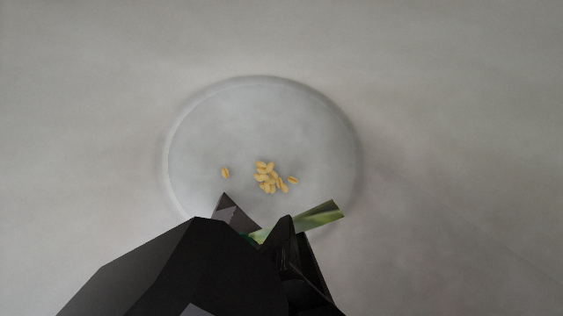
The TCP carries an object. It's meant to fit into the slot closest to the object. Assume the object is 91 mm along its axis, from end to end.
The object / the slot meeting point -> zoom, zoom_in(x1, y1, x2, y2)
zoom_in(220, 200, 320, 300)
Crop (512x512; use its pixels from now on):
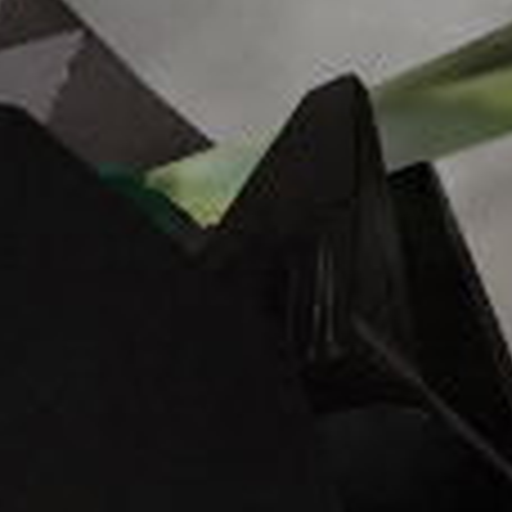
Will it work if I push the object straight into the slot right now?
Not yet. Tilt the object's rear end 10 degrees down in the image and 3 degrees towards the camera, pivoting on its leading end. Move the object 1.3 mm down in the image and 9.4 mm towards the camera. Then push it straight in.
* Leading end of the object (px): [174, 195]
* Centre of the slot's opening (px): [135, 207]
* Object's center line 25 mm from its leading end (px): [276, 156]
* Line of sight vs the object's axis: 53 degrees
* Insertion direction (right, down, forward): [-0.84, 0.32, 0.44]
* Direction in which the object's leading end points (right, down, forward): [-0.83, 0.45, 0.32]
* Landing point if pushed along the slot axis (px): [168, 196]
